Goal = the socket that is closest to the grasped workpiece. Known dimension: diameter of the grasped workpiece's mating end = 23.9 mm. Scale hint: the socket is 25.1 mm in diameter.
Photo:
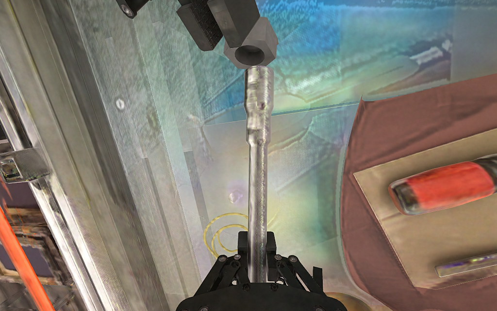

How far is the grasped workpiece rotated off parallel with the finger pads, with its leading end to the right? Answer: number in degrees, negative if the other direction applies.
0
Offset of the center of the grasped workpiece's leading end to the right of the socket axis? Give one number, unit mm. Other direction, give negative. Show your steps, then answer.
Leading end at [259, 72], socket at [249, 56]
Gap along the axis ≈ 15.6 mm
Pushed straight in, it lands at [260, 55]
Its miss has a component of 10.7 px to the right
Scale that way ≈ 1.2 px/mm
Offset = 10.7 / 1.2 = 8.9 mm
So: 8.9
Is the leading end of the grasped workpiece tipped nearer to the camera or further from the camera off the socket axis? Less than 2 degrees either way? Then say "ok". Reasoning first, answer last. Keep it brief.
If it were straight, the grasped workpiece would be seen about 57° from end-on
It's seen about 65° from end-on
Its rear end leans 65 - 57 = 8° further from the camera, so its leading end points nearer to the camera
So: nearer
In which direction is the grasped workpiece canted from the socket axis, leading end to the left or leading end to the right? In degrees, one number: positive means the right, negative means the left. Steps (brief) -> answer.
Leading end at [259, 72]
50 mm back along its center line: [258, 133]
If it were straight, that would be at [254, 131]
The difference has a component of 4.8 px to the right
At about 1.28 px/mm, that's 4.8 / 1.28 = 3.8 mm
Its rear end leans asin(3.8 / 50) = 4° that way, so its leading end points to the left
So: -4
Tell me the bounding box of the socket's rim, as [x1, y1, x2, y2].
[234, 45, 264, 65]
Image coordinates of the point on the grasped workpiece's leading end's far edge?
[258, 78]
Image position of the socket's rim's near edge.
[250, 45]
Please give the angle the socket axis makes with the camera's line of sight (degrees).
53
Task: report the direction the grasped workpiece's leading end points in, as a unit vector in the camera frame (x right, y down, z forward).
[0.01, -1.00, 0.06]
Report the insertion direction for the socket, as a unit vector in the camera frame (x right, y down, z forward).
[0.09, -0.98, 0.19]
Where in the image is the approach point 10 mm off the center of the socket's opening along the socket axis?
[248, 66]
